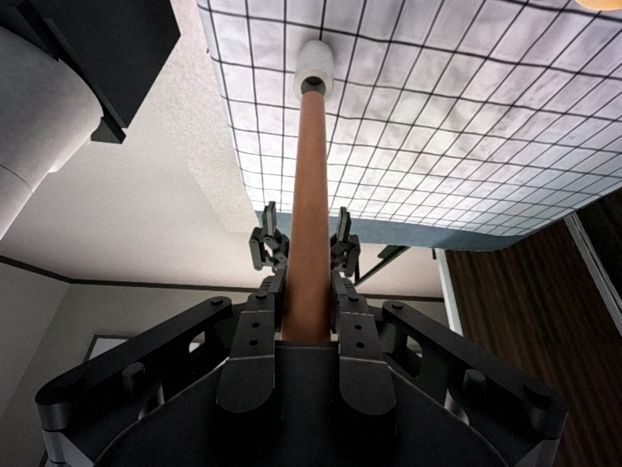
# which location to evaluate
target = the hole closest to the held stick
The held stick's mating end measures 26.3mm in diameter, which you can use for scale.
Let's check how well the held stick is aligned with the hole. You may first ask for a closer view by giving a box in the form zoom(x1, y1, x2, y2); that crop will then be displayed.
zoom(250, 60, 370, 180)
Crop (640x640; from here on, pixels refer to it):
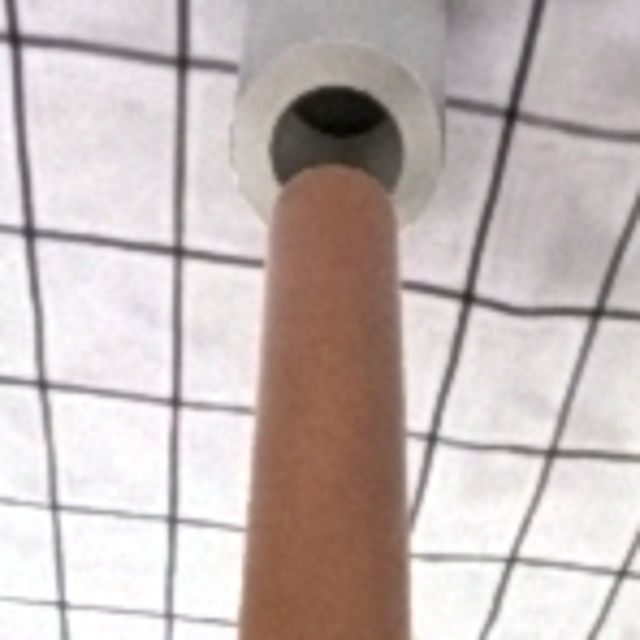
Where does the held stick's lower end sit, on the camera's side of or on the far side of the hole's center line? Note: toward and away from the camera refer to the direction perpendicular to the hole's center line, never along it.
far side
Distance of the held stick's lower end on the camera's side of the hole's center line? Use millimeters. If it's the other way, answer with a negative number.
-4
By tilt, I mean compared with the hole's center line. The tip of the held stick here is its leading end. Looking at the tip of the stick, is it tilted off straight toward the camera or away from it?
Away
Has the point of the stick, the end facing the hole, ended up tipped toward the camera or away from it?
Away from it
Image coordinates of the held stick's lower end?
(333, 228)
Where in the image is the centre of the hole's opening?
(336, 155)
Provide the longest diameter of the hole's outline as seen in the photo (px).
137 px
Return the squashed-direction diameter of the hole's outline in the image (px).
133 px
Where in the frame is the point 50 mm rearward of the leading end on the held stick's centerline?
(328, 377)
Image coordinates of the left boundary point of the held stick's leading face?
(268, 224)
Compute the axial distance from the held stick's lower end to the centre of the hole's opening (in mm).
17 mm
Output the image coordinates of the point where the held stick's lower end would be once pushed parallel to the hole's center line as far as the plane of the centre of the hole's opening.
(336, 175)
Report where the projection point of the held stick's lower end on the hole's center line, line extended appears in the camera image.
(333, 209)
